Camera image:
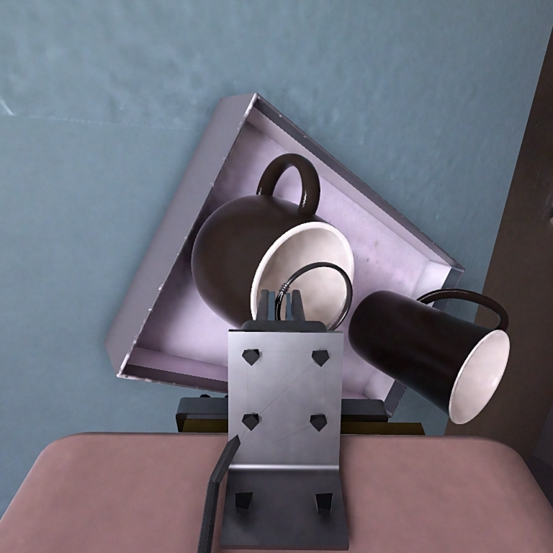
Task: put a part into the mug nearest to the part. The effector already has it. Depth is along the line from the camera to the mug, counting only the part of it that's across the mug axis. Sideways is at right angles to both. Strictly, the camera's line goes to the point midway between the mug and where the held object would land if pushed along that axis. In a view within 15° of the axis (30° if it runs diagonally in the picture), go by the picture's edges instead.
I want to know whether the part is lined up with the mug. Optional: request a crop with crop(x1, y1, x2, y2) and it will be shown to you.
crop(190, 180, 440, 430)
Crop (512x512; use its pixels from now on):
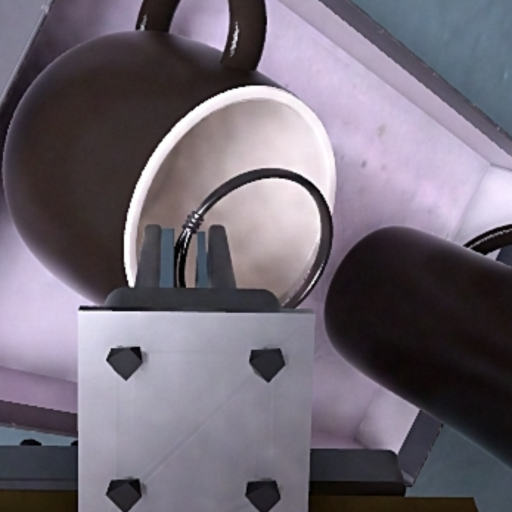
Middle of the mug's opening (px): (241, 220)
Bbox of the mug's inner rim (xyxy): [137, 100, 329, 333]
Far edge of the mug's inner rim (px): (310, 258)
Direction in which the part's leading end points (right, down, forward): [-0.45, -0.37, 0.82]
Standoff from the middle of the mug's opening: 10.4 mm
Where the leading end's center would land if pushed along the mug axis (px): (223, 238)
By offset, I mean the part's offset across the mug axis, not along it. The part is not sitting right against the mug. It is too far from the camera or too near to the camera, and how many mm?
Too near to the camera, by 2.8 mm.
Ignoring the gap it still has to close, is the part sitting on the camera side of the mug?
Yes
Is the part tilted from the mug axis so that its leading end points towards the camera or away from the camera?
Away
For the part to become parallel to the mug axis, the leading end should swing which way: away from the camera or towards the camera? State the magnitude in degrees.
Towards, 6°
